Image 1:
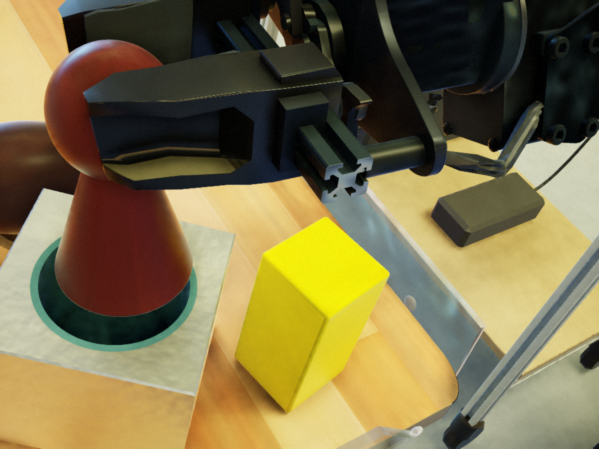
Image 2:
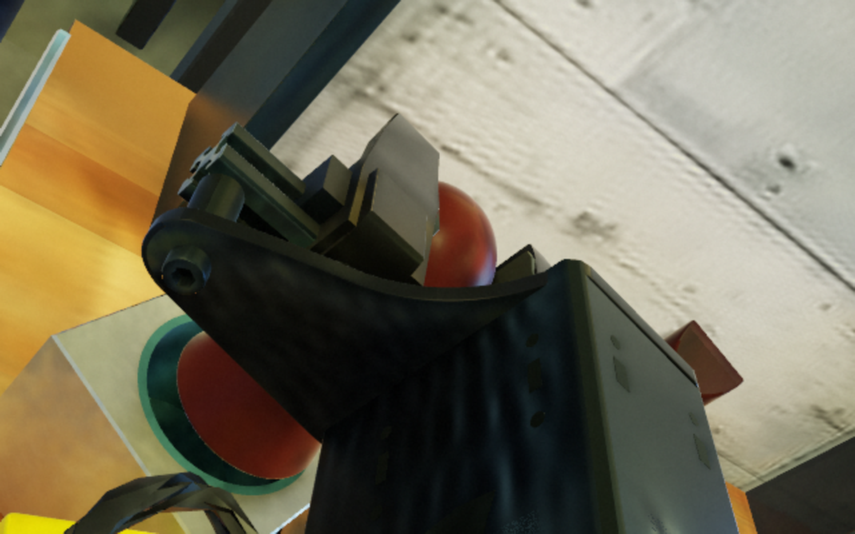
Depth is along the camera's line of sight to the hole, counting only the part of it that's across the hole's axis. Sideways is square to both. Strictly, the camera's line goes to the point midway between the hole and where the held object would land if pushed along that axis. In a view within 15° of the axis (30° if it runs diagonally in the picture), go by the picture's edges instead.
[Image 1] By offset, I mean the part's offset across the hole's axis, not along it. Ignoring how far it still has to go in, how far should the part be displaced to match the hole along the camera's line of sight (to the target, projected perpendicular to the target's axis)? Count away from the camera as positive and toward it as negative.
-3.0 mm

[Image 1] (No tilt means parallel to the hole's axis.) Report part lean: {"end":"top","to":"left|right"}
{"end":"top","to":"left"}

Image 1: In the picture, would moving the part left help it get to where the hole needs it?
Yes
